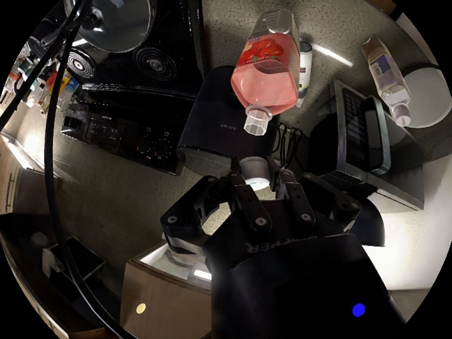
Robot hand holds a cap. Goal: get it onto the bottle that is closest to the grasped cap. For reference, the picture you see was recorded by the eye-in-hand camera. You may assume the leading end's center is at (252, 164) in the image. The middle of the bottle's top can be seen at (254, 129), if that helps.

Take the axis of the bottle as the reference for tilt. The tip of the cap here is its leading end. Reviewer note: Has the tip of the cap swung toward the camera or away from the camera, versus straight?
The tip has swung 17° away from the camera.
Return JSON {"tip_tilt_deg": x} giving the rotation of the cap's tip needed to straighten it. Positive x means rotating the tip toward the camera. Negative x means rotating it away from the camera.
{"tip_tilt_deg": 17}
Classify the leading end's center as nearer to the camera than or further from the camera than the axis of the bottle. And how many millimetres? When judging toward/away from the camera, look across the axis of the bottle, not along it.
Hard to tell from this view: probably between 6.0 mm nearer and 5.0 mm further. I'd look again from closer, or from another side.
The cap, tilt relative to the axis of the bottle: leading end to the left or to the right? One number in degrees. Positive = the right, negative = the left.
-19
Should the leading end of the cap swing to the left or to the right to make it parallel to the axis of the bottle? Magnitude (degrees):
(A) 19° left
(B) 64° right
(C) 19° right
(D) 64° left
C
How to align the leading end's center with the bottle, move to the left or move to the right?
left
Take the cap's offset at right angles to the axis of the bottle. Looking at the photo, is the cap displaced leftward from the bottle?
No
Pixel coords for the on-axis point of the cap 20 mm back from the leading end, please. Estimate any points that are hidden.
(254, 182)
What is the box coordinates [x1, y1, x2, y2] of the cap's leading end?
[237, 156, 266, 172]
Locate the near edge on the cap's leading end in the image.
(253, 156)
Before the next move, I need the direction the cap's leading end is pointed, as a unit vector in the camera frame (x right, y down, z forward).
[-0.04, -0.86, 0.51]
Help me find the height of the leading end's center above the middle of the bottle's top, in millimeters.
41.1 mm
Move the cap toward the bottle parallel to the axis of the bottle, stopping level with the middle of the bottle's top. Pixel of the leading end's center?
(260, 130)
